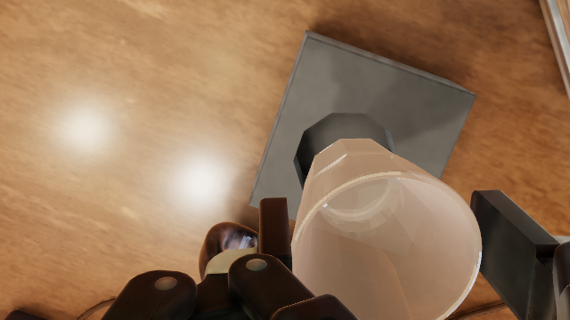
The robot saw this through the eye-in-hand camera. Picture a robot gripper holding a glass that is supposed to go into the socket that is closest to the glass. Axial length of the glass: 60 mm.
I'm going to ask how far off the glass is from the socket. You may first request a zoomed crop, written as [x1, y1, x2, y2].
[200, 20, 480, 300]
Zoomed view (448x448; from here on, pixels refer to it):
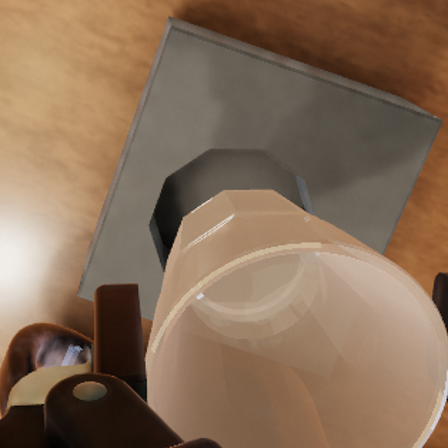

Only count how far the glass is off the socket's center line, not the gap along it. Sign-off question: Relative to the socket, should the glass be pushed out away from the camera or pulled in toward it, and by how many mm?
Out away from the camera, 6.6 mm

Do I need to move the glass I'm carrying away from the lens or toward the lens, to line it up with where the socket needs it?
I need to move it away from the lens.

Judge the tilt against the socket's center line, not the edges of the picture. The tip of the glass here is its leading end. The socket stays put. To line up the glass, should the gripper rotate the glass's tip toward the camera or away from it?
Rotate the tip 5° away from the camera.
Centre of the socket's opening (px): (233, 227)
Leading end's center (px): (243, 257)
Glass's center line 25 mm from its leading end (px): (262, 302)
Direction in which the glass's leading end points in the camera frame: [-0.05, -0.34, 0.94]
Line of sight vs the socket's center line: 17 deg
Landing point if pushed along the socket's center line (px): (228, 205)
